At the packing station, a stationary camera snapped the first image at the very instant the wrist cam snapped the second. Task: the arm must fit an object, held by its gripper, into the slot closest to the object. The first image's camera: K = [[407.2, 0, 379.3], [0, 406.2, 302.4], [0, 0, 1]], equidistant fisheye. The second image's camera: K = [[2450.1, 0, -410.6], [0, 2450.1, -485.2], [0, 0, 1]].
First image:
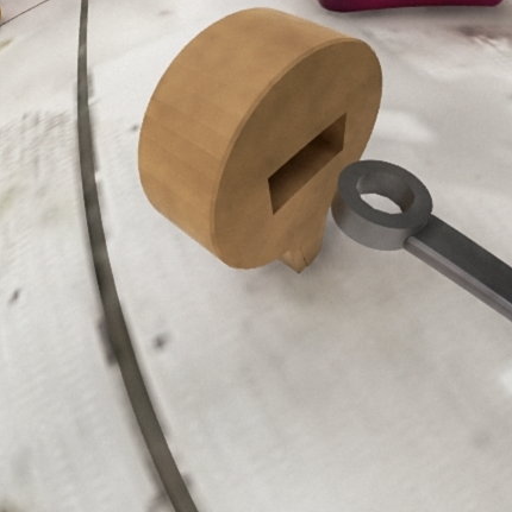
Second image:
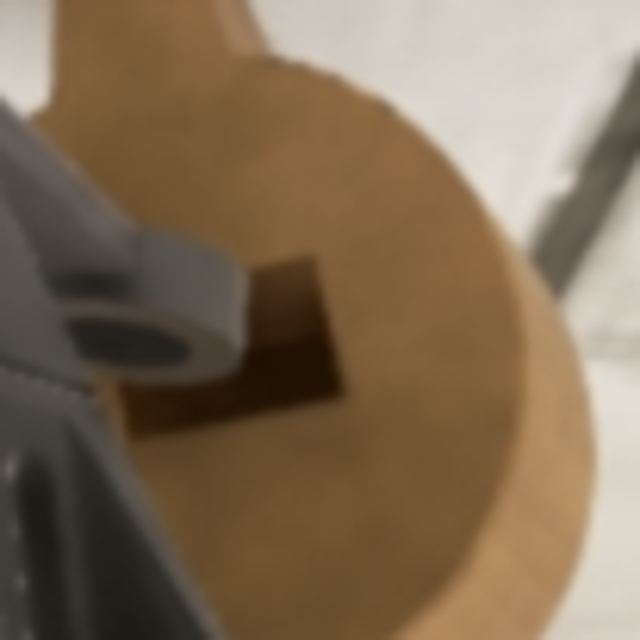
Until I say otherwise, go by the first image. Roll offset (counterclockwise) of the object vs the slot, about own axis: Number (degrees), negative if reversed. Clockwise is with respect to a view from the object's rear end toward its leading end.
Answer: -13

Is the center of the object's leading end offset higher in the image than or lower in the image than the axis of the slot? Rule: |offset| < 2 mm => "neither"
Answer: neither

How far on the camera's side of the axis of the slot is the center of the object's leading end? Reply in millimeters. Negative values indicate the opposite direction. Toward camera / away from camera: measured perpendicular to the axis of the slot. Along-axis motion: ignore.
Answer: 2.5

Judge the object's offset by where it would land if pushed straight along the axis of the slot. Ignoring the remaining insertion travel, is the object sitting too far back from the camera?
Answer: No.

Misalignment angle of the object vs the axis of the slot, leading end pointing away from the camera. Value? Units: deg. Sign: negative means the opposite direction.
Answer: -3

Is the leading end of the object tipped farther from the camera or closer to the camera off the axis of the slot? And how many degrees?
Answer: Closer, 3°

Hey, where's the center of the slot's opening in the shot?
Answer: (309, 161)

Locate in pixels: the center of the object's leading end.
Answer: (342, 178)

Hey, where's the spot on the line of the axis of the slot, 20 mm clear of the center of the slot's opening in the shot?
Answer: (394, 212)

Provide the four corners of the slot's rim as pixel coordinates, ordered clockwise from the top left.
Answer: (267, 178), (346, 111), (343, 149), (273, 215)

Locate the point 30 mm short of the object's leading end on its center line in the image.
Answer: (481, 266)

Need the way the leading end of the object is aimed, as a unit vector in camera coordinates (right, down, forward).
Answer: [-0.83, -0.55, 0.06]

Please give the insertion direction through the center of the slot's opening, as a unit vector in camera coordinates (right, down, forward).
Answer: [-0.82, -0.56, 0.12]

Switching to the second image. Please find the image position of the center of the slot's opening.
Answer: (188, 355)

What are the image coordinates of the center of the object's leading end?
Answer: (167, 345)

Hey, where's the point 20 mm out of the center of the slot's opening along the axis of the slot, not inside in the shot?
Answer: (92, 271)

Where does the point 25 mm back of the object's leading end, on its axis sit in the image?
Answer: (25, 220)

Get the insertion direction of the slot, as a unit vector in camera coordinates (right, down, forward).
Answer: [0.52, 0.54, 0.66]

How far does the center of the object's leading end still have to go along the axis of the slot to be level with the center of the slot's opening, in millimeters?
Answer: 8.7 mm

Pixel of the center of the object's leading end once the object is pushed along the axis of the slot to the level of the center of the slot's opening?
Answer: (207, 380)

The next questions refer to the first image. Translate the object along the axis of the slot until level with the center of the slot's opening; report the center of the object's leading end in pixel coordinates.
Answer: (305, 157)

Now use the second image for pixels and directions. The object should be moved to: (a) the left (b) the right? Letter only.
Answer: a
